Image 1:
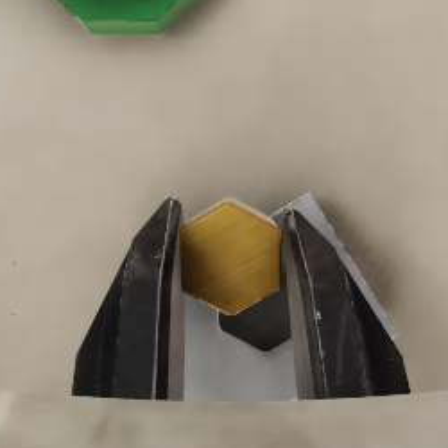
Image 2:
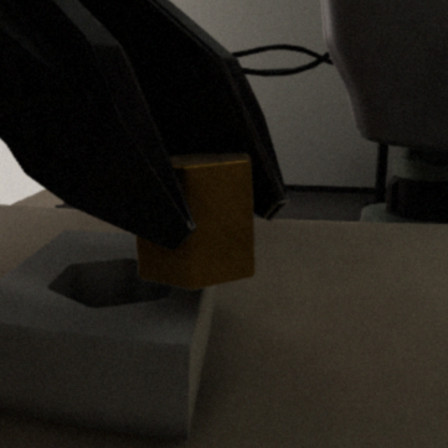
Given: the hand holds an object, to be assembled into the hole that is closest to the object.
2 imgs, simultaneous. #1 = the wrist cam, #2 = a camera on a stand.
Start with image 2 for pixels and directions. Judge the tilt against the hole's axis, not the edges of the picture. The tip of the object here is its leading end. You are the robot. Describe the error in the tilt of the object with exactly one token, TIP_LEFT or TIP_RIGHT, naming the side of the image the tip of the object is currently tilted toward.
TIP_RIGHT

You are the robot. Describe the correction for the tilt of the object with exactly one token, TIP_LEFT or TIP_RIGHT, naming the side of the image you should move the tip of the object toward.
TIP_LEFT

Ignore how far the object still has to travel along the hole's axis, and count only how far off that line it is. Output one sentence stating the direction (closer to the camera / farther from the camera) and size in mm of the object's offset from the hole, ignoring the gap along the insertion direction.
The object is 3 mm closer to the camera.

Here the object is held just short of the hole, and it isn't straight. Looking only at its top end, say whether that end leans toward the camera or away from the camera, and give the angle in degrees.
Away from the camera, 3°

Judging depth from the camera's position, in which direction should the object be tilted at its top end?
Toward the camera's position

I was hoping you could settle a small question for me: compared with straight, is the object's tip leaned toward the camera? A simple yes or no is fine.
Yes

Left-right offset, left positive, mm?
-16 mm

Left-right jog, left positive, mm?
16 mm
